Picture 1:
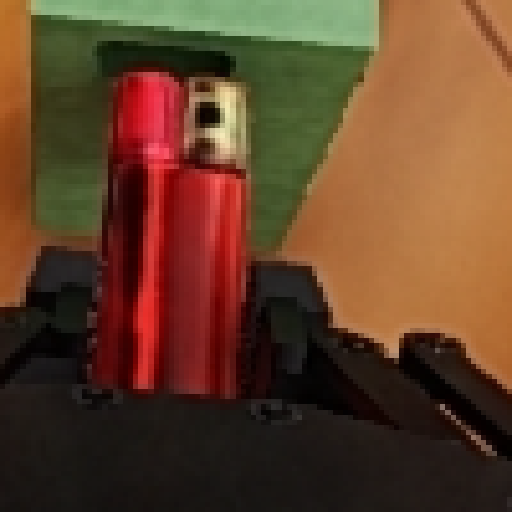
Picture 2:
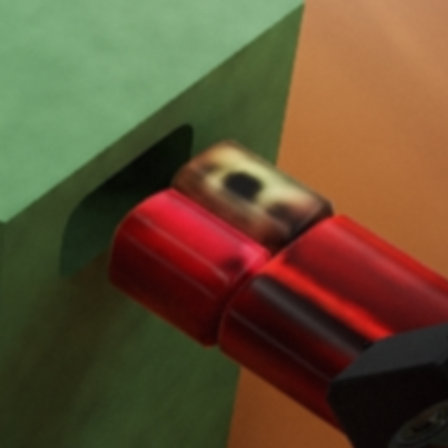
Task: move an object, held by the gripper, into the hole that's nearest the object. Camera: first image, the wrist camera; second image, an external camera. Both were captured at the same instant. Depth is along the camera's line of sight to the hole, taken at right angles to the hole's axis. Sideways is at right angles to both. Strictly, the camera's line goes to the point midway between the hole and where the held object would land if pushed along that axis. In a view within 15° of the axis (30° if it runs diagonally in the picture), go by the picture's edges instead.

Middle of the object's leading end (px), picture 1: (183, 84)
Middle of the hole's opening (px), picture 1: (162, 65)
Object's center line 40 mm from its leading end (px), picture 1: (165, 330)
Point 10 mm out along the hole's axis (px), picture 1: (158, 122)
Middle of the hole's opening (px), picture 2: (128, 198)
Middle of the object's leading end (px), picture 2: (163, 202)
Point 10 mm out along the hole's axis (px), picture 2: (200, 243)
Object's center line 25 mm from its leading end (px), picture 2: (346, 319)
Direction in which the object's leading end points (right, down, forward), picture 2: [-0.81, -0.44, 0.39]
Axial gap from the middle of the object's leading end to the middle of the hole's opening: 2.2 mm
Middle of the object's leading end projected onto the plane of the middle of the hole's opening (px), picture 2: (147, 192)
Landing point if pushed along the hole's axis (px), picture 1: (184, 72)
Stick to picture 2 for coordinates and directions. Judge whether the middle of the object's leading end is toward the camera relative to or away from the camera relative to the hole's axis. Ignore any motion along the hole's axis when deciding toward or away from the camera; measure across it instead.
Away
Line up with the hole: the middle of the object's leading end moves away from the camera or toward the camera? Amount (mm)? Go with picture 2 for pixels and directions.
Toward, 3.5 mm
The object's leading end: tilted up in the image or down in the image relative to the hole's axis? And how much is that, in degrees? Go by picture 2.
0°
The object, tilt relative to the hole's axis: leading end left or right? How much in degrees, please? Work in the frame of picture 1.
Right, 1°
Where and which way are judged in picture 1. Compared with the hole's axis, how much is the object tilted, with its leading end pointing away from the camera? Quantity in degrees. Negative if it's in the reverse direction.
0
